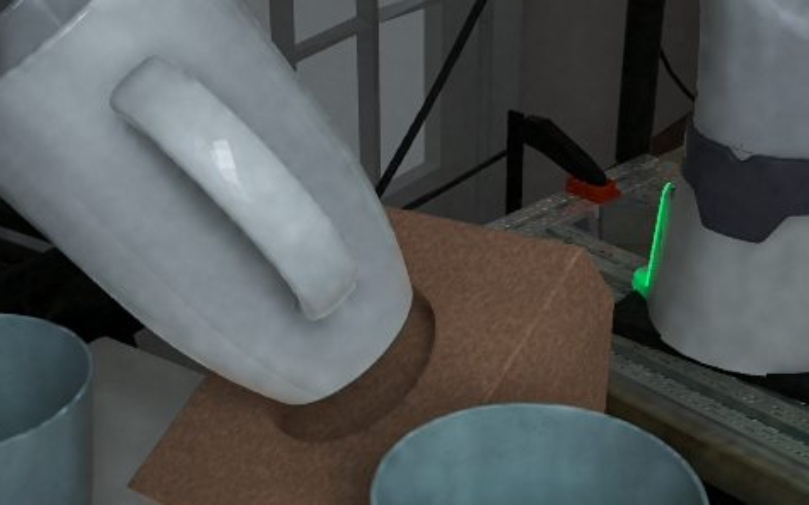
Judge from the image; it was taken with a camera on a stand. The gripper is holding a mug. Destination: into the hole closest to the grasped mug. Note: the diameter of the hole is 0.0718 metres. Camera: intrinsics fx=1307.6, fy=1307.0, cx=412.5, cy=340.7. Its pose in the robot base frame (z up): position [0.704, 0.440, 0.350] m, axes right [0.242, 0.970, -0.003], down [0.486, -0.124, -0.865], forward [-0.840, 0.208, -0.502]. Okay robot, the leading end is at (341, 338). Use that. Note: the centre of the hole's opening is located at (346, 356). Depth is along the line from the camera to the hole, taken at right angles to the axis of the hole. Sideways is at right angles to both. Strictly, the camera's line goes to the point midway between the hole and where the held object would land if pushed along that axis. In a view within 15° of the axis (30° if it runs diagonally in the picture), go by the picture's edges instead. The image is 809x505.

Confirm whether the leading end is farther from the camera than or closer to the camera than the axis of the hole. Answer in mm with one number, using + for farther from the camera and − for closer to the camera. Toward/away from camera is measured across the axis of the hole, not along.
-11
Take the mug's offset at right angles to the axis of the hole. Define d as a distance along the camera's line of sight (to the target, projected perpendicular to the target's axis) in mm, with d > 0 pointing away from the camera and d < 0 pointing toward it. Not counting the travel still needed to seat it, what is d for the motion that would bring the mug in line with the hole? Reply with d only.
11
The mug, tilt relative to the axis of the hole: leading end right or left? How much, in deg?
1° right
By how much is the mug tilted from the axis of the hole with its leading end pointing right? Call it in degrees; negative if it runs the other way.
+1
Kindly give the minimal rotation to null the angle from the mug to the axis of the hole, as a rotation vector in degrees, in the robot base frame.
[-3, 11, 7]
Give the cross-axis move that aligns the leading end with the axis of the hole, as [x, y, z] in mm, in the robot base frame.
[-9.8, -5.0, -0.9]
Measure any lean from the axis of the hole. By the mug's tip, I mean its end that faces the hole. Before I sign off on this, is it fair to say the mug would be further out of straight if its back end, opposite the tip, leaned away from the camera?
Yes
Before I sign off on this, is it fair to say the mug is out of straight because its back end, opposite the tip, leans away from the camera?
Yes
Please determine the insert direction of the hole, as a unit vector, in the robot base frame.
[-0.18, 0.52, -0.84]
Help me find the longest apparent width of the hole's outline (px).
198
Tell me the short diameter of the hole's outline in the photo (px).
131
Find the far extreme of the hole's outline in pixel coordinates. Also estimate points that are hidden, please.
(306, 309)
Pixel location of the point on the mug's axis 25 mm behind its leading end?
(297, 289)
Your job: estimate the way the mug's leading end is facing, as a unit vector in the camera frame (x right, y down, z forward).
[0.57, 0.66, 0.50]
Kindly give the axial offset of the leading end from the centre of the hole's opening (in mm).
18
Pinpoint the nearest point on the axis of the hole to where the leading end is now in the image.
(322, 328)
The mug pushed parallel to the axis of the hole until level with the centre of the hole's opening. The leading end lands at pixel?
(366, 366)
